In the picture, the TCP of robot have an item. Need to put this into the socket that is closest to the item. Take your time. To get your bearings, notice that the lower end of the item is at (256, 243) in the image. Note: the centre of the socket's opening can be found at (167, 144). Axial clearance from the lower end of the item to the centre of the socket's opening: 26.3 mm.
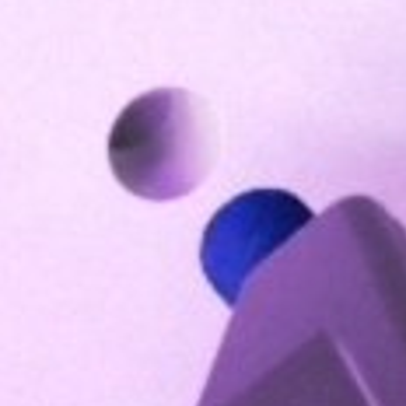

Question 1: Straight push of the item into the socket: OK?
Not yet. Move the item 1.5 mm right and 1.3 mm down in the image. Then guide it straight in.
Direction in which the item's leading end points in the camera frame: [-0.34, -0.17, 0.93]
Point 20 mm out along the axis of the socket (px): (248, 228)
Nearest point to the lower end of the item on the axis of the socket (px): (278, 259)
